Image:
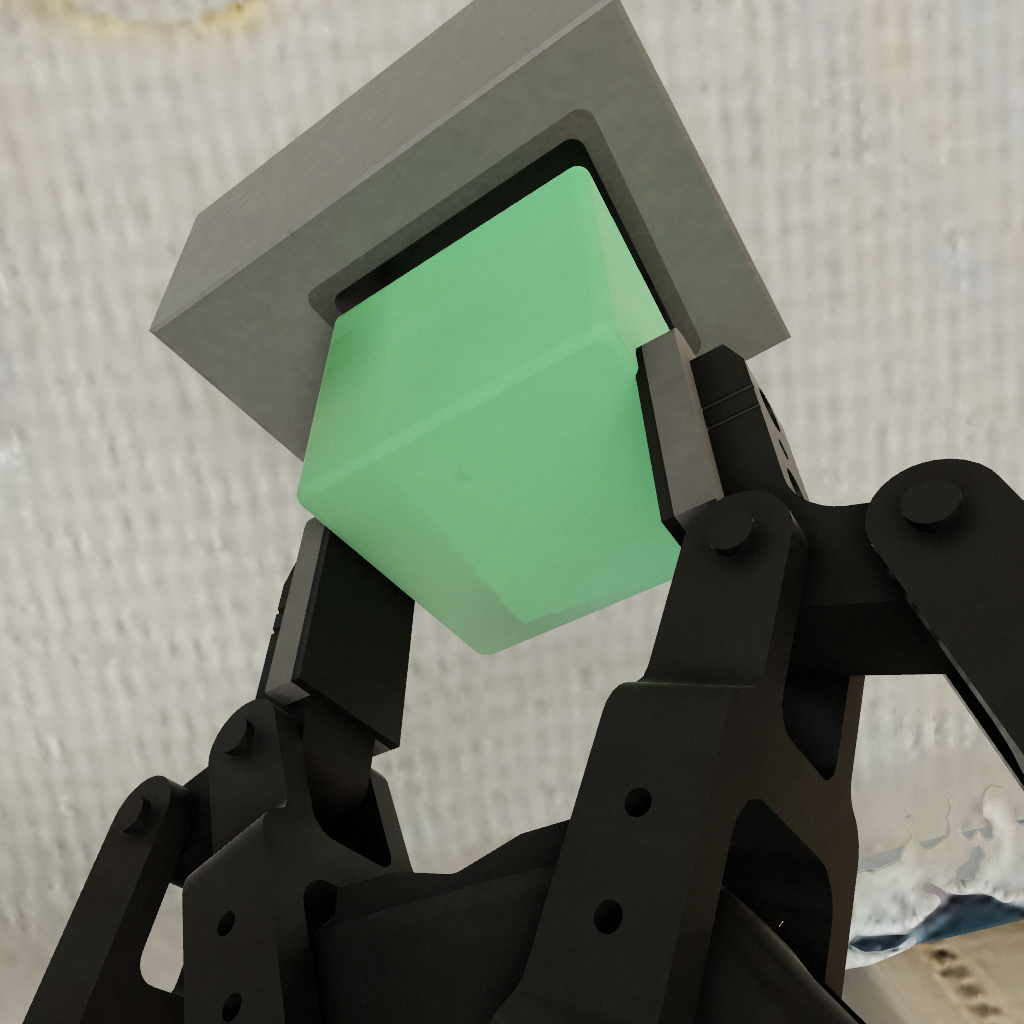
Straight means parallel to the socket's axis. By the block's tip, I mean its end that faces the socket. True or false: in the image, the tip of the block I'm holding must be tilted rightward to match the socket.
False
